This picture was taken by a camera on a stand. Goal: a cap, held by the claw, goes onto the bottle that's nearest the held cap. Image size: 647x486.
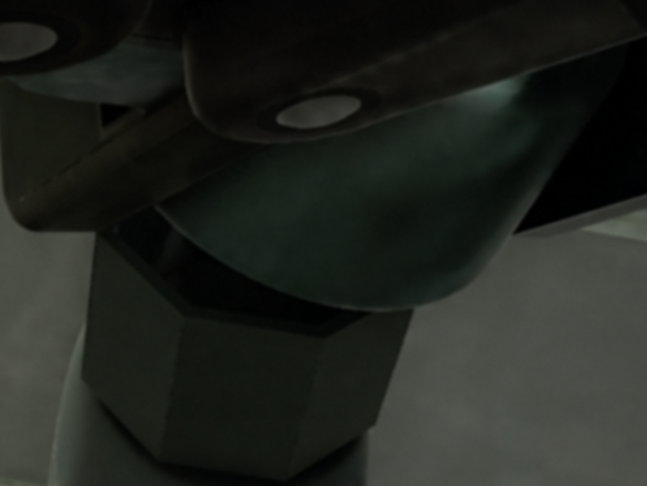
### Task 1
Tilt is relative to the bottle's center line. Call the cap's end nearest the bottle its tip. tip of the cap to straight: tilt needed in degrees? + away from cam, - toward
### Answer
+2.1°
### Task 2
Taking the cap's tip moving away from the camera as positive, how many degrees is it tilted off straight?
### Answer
-2.1°
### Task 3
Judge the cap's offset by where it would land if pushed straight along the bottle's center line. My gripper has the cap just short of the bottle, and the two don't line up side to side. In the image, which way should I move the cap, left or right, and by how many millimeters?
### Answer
Left, 2.1 mm
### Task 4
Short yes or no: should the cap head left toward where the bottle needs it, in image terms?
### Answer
Yes
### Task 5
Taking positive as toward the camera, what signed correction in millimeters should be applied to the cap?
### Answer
-5.3 mm
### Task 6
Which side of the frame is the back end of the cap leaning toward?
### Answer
Right
